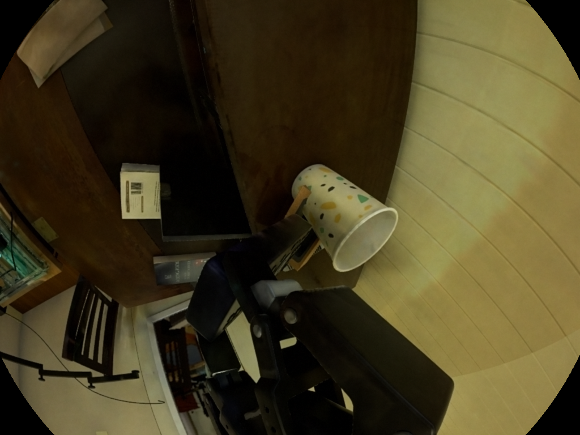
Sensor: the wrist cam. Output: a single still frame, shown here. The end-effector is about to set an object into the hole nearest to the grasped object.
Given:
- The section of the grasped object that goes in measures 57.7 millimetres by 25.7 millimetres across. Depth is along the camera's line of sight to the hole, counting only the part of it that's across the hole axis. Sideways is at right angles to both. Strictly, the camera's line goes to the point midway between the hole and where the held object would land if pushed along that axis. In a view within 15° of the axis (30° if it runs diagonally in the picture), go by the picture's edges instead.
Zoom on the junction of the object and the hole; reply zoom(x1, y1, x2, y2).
zoom(130, 110, 390, 370)
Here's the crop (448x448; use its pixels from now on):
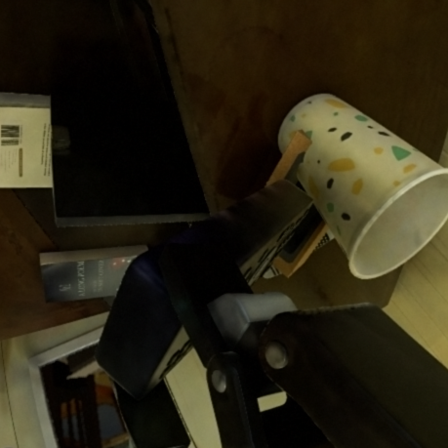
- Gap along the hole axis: 21 mm
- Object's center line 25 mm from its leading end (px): (262, 235)
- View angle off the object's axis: 26°
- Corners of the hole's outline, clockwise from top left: (301, 159), (338, 187), (291, 256), (259, 229)
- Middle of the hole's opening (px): (296, 209)
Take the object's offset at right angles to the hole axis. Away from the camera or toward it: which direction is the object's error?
Away from the camera.
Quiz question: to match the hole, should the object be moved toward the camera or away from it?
Toward it
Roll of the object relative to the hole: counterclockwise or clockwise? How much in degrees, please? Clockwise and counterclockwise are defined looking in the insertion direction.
Counterclockwise, 1°
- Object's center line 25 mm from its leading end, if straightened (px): (256, 236)
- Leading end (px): (277, 223)
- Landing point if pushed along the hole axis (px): (291, 214)
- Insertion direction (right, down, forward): [0.47, -0.21, 0.86]
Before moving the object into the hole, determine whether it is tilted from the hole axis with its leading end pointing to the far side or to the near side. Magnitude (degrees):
Far side, 8°
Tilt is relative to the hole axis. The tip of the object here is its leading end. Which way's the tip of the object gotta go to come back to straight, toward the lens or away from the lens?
Toward
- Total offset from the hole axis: 5 mm
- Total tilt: 9°
